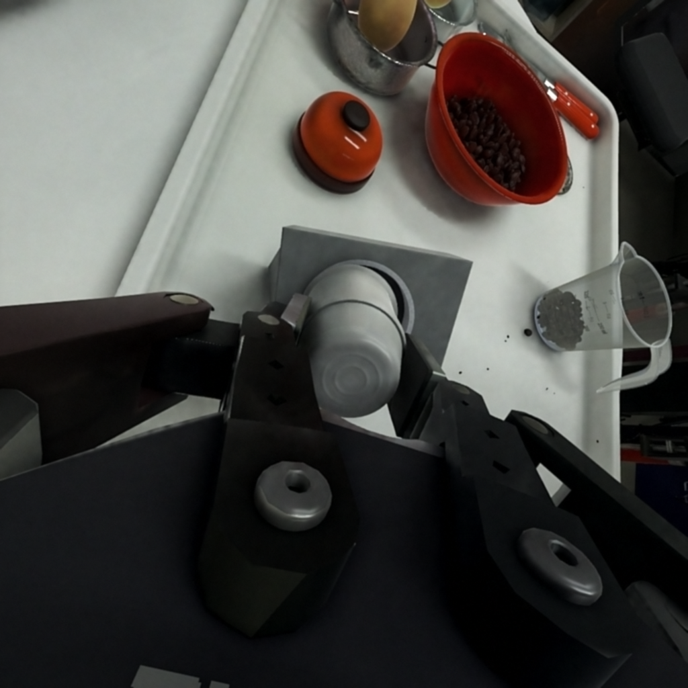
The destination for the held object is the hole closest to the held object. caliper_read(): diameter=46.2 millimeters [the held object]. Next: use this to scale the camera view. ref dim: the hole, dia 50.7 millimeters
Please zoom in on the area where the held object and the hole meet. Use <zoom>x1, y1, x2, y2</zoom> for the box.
<zoom>240, 210, 440, 410</zoom>
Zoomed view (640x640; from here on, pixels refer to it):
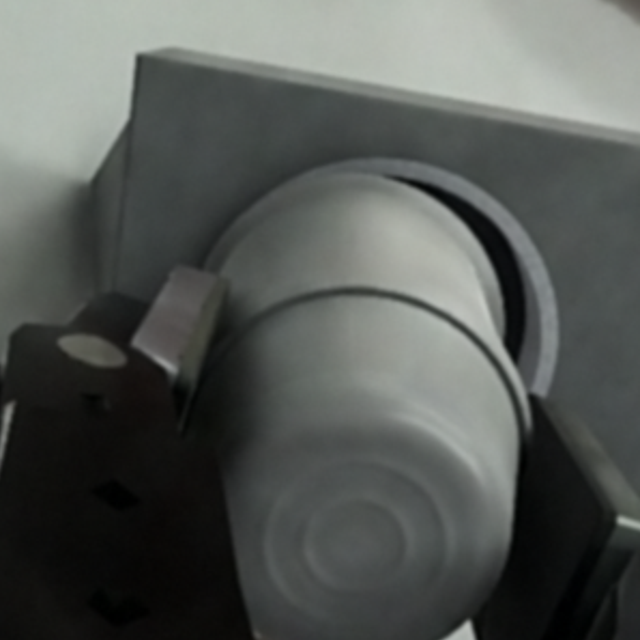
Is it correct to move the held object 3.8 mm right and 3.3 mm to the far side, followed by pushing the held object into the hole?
Yes. It's already straight, so go ahead.
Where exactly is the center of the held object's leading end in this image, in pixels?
(347, 328)
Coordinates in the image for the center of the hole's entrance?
(375, 345)
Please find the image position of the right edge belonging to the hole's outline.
(541, 328)
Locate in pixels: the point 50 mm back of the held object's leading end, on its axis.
(351, 455)
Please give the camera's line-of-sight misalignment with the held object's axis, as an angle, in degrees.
16°
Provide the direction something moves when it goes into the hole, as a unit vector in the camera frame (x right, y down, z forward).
[0.00, -0.35, 0.94]
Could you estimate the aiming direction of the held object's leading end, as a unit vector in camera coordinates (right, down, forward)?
[0.00, -0.36, 0.93]
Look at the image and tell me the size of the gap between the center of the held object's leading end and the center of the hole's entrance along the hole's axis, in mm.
0.9 mm
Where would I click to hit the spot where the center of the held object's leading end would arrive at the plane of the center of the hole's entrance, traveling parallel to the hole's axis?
(347, 327)
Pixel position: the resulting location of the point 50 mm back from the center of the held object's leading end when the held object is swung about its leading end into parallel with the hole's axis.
(355, 453)
